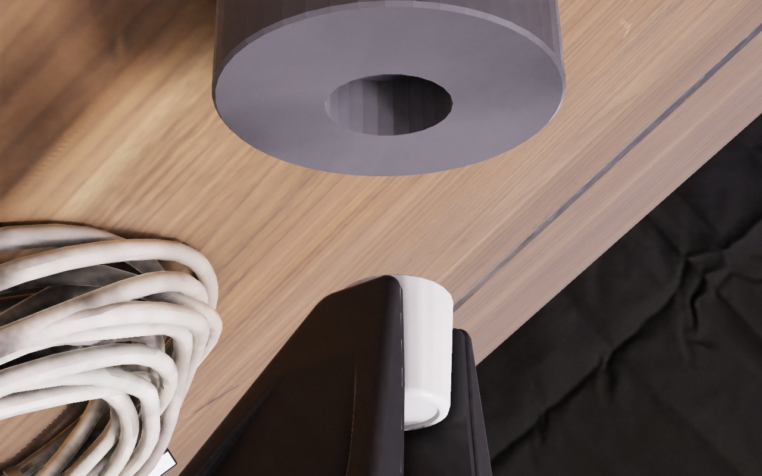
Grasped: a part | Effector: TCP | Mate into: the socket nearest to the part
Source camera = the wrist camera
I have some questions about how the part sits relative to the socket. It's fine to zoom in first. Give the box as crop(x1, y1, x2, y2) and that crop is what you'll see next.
crop(160, 0, 600, 440)
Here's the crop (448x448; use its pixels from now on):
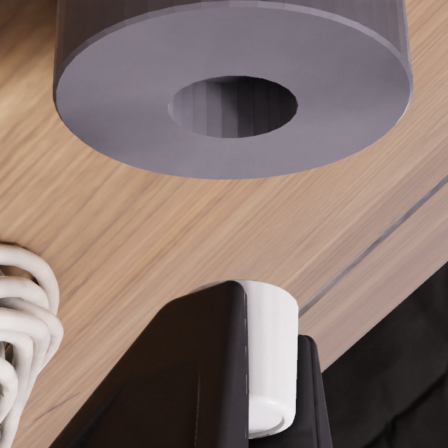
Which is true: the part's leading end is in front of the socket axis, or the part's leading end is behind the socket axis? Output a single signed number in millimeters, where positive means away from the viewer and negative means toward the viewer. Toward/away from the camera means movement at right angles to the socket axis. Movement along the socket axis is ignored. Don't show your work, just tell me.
2
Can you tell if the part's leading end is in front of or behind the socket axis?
behind
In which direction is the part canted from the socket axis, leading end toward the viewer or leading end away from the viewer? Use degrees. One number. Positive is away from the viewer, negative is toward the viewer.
12.8
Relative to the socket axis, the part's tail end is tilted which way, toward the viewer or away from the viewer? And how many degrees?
toward, 12.8 degrees
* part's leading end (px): (237, 307)
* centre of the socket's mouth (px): (232, 109)
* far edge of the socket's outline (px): (233, 138)
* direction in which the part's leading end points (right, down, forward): [-0.01, -0.84, 0.54]
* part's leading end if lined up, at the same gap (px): (237, 304)
